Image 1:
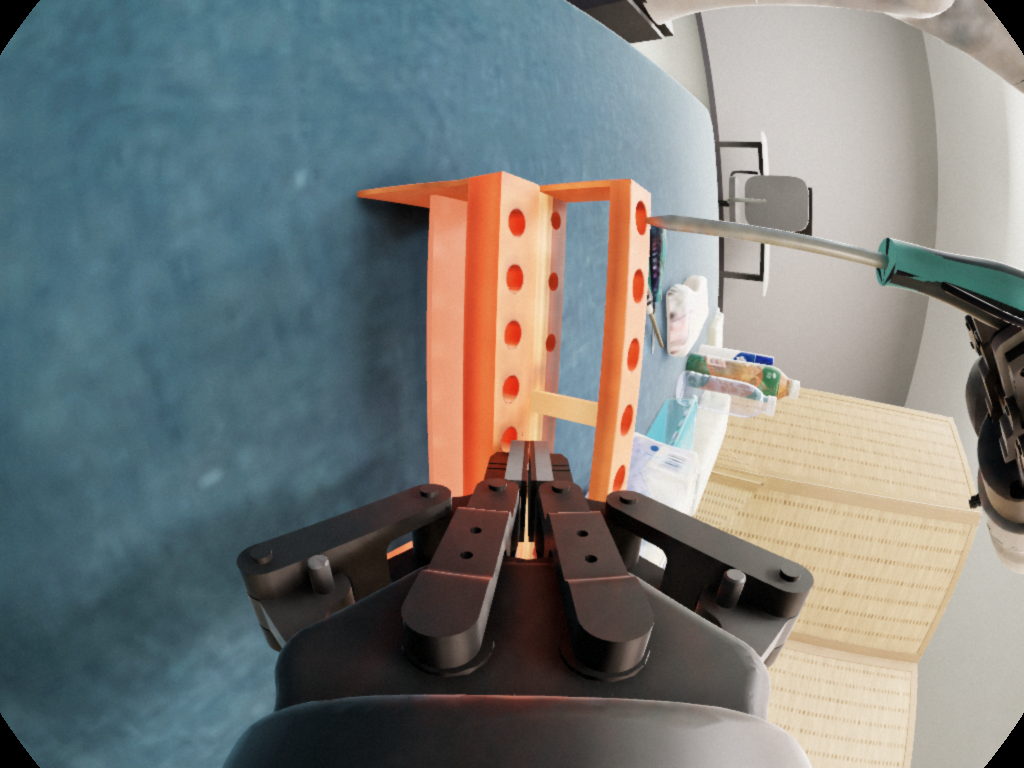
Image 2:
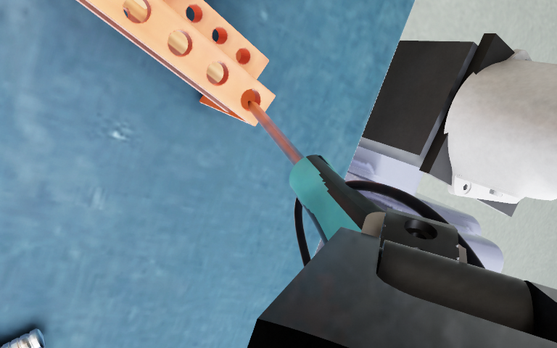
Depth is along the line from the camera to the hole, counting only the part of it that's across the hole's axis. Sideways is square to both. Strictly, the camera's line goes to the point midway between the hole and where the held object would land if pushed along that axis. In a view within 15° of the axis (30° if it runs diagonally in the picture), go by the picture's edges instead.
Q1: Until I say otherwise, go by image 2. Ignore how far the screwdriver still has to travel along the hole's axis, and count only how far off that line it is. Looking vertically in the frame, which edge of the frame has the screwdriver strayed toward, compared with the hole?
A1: The bottom edge

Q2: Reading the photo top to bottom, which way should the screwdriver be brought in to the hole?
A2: Toward the top

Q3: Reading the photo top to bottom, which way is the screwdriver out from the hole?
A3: Toward the bottom

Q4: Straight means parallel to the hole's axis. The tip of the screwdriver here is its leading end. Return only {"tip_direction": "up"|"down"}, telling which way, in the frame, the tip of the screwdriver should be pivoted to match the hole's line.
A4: {"tip_direction": "down"}

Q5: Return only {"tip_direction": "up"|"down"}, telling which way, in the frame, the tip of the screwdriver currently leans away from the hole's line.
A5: {"tip_direction": "up"}

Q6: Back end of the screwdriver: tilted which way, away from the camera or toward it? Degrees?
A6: Toward the camera, 6°

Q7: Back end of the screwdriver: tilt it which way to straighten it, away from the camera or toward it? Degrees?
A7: Away from the camera, 6°

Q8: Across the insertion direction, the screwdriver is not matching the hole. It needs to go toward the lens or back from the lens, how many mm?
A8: Back from the lens, 1.0 mm.
